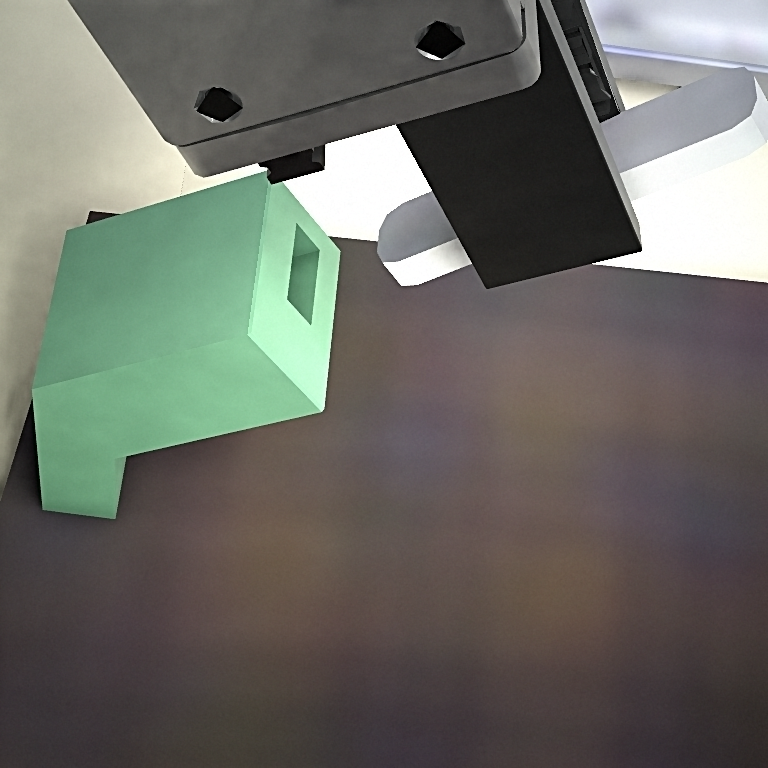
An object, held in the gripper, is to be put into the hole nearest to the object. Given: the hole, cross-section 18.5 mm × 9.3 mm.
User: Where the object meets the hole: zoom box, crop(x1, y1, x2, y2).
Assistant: crop(240, 180, 520, 460)
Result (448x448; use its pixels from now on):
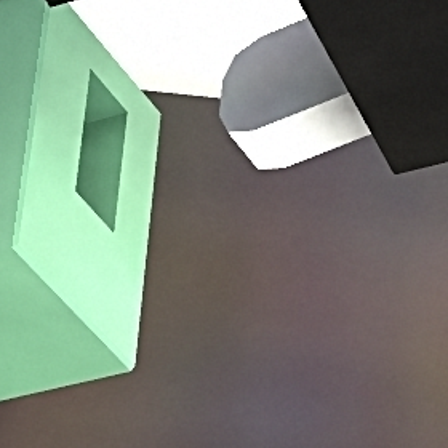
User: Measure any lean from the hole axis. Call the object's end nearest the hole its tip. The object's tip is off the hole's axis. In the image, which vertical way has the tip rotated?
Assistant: Down
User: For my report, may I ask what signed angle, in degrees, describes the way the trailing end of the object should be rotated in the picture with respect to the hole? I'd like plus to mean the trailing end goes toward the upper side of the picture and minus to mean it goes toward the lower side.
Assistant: -6°
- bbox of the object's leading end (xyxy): [217, 59, 253, 173]
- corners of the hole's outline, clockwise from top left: (90, 68), (127, 112), (113, 233), (75, 190)
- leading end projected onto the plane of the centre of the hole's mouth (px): (104, 151)
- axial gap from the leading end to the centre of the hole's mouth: 18.0 mm
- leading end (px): (235, 116)
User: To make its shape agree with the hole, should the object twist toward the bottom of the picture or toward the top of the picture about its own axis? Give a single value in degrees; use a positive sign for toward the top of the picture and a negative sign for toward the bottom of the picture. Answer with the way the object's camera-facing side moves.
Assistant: -7
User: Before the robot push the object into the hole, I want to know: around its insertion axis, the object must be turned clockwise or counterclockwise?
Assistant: Counterclockwise
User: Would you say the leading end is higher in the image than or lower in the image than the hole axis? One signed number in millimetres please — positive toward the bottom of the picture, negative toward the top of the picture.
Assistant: 0.2
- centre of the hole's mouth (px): (102, 150)
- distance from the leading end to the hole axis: 0.5 mm
